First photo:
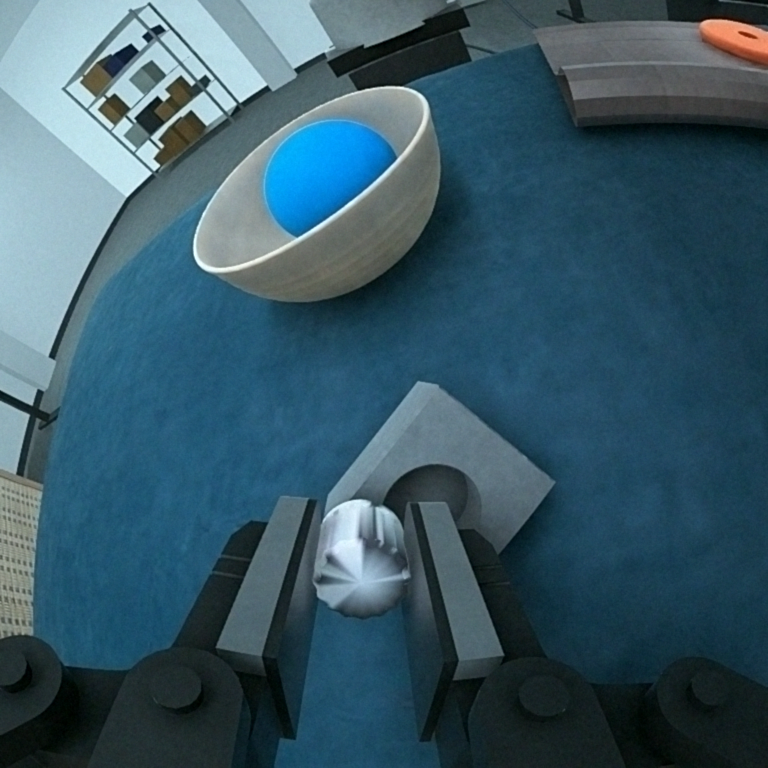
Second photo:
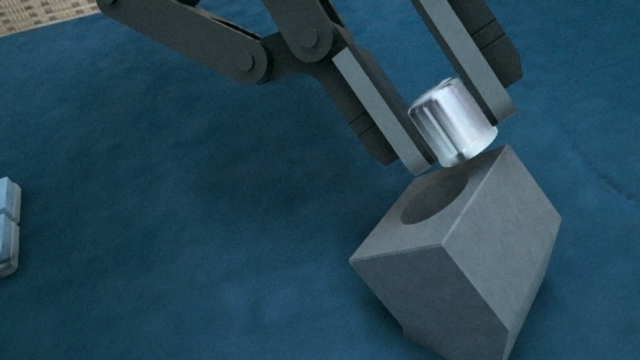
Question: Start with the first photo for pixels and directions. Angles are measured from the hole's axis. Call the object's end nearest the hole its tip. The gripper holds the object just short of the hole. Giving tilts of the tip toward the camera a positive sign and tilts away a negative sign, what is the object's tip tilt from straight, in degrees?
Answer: -2°
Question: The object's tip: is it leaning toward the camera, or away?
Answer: away
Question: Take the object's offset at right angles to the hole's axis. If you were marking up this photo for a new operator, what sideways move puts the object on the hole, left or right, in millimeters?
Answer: Right, 16 mm
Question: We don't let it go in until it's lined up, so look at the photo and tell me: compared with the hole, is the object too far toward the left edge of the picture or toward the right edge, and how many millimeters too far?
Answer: Toward the left edge, 16 mm
